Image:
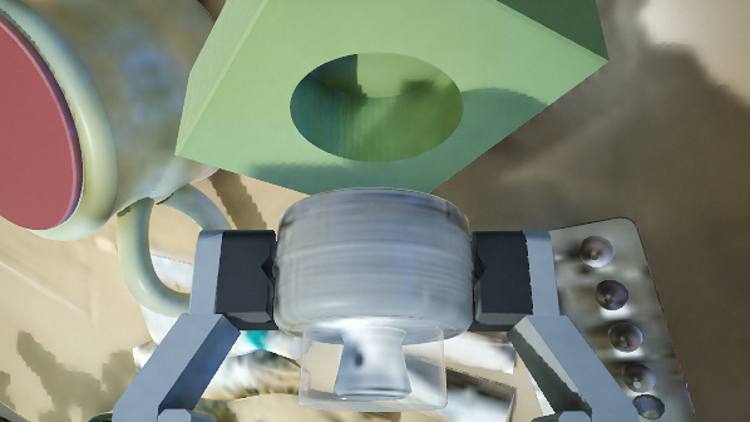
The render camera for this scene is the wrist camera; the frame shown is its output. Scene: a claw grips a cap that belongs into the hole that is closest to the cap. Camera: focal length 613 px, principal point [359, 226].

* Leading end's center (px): [373, 223]
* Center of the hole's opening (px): [376, 113]
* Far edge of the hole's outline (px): [376, 162]
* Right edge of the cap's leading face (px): [467, 224]
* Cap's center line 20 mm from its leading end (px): [372, 317]
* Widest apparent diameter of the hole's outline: 174 px
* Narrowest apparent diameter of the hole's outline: 109 px
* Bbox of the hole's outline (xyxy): [289, 52, 463, 161]
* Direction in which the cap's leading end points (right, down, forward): [0.01, -0.94, 0.35]
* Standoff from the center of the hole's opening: 32.6 mm
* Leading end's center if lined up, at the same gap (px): [375, 233]
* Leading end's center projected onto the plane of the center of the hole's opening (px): [374, 101]

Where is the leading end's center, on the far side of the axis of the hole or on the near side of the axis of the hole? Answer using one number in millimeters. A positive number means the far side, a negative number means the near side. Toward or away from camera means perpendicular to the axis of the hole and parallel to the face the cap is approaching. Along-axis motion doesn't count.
-4.7

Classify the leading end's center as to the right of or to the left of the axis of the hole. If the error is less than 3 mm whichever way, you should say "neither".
neither

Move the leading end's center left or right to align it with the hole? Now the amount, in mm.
0.6 mm right

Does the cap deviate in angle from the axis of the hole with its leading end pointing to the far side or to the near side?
Near side

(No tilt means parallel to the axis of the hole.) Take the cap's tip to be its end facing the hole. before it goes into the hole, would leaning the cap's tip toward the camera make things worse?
yes
